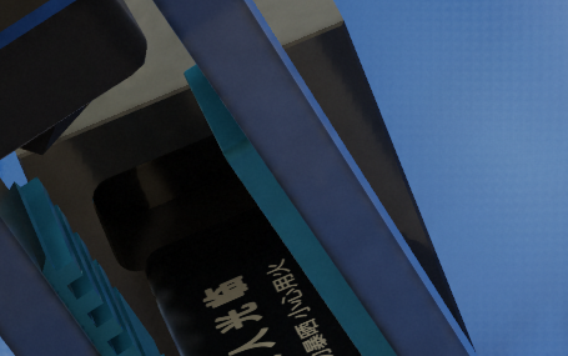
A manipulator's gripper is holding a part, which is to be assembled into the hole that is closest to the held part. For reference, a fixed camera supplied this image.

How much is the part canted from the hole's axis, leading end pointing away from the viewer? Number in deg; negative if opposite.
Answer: -12

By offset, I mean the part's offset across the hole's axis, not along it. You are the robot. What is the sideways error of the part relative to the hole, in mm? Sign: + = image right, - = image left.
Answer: +2 mm

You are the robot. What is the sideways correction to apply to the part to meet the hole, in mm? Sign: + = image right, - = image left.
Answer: -2 mm

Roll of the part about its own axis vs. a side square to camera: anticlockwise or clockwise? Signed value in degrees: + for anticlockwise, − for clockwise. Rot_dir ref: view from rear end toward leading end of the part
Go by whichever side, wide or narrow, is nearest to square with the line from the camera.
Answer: -4

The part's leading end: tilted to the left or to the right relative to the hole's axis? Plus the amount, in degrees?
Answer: 2 degrees left

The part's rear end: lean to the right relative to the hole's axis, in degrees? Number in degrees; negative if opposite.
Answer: 2

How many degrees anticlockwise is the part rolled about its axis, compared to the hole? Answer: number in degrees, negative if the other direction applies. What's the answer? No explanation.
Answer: 0

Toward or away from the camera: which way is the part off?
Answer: Away from the camera

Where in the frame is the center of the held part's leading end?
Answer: (233, 254)

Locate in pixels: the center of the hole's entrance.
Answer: (192, 196)

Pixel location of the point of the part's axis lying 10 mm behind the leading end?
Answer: (256, 300)

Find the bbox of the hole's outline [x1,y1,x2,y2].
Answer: [85, 114, 297, 278]

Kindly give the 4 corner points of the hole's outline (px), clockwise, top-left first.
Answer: (85, 187), (260, 114), (297, 205), (123, 278)

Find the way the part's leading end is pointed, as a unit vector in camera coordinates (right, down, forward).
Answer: [-0.33, -0.45, 0.83]

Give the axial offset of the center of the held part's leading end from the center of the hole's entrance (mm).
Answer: 3

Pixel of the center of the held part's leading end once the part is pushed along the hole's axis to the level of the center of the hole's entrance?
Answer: (229, 245)
